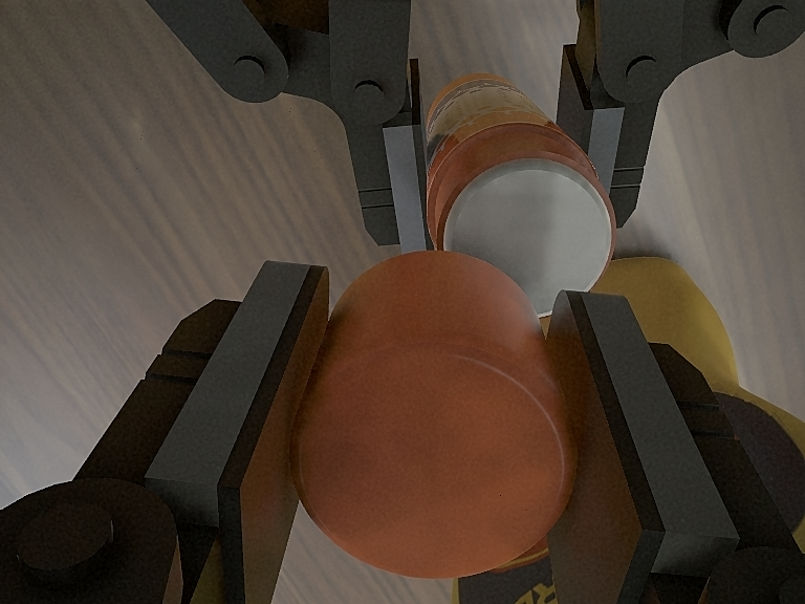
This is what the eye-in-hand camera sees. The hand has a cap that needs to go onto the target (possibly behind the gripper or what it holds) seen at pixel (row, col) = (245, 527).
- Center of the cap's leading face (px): (433, 354)
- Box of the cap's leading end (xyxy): [325, 249, 544, 446]
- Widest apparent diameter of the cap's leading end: 219 px
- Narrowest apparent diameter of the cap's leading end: 196 px
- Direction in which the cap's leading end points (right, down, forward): [0.05, -0.38, 0.93]
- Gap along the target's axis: 12.7 mm
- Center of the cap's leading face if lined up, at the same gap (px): (540, 280)
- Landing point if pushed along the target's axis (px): (433, 312)
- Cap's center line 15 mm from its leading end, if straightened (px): (433, 420)
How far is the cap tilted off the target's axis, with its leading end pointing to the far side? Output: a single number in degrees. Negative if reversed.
+1
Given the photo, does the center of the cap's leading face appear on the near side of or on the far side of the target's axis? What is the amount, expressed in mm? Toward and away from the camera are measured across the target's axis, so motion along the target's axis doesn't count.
7.5 mm to the far side
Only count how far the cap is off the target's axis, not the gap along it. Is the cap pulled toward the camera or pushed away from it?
pushed
